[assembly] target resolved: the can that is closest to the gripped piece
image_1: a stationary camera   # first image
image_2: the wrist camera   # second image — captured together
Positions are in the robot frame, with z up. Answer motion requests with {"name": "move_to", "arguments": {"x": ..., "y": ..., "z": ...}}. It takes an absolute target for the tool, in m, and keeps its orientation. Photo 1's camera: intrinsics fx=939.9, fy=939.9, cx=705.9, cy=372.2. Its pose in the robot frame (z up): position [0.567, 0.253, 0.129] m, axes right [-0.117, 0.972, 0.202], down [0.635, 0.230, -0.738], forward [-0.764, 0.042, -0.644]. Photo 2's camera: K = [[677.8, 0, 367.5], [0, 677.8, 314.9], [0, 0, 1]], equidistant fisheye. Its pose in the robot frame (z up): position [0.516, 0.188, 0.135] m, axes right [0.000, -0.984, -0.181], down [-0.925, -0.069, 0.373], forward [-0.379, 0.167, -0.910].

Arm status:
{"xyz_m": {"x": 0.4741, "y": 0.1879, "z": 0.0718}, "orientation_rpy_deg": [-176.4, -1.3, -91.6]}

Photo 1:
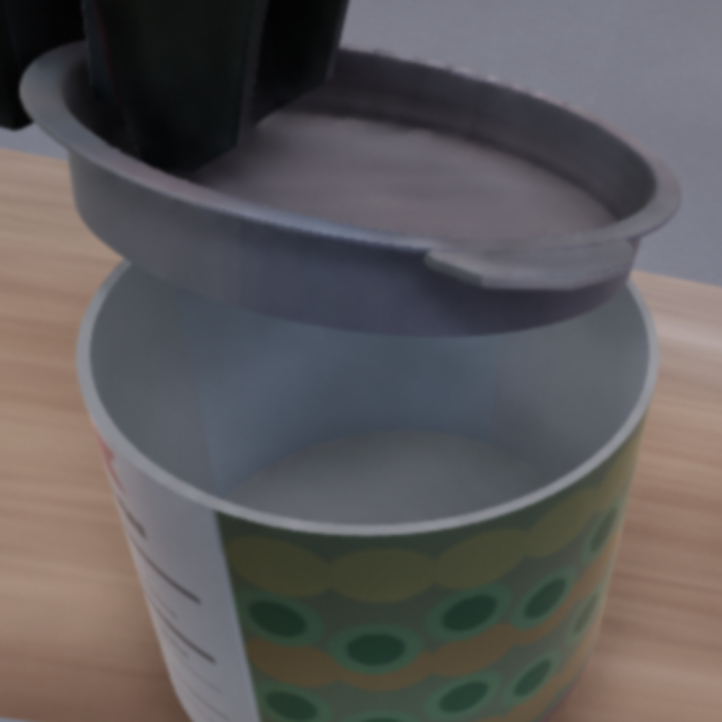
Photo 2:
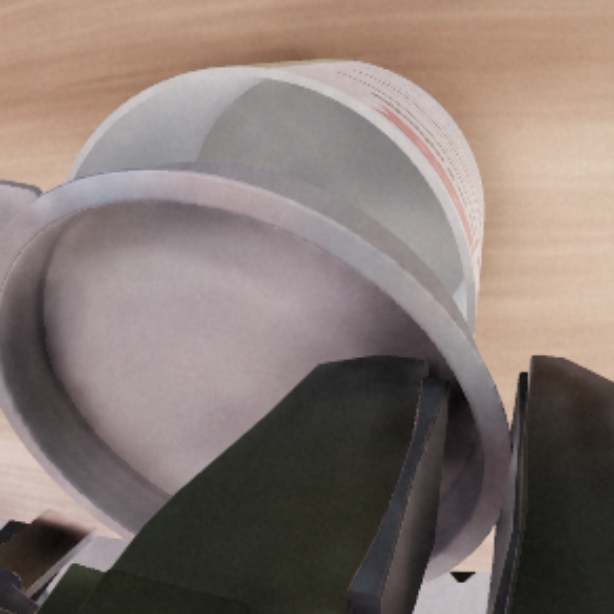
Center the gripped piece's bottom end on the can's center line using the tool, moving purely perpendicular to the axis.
{"name": "move_to", "arguments": {"x": 0.4807, "y": 0.1919, "z": 0.0718}}

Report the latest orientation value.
[-176.4, -1.3, -91.6]
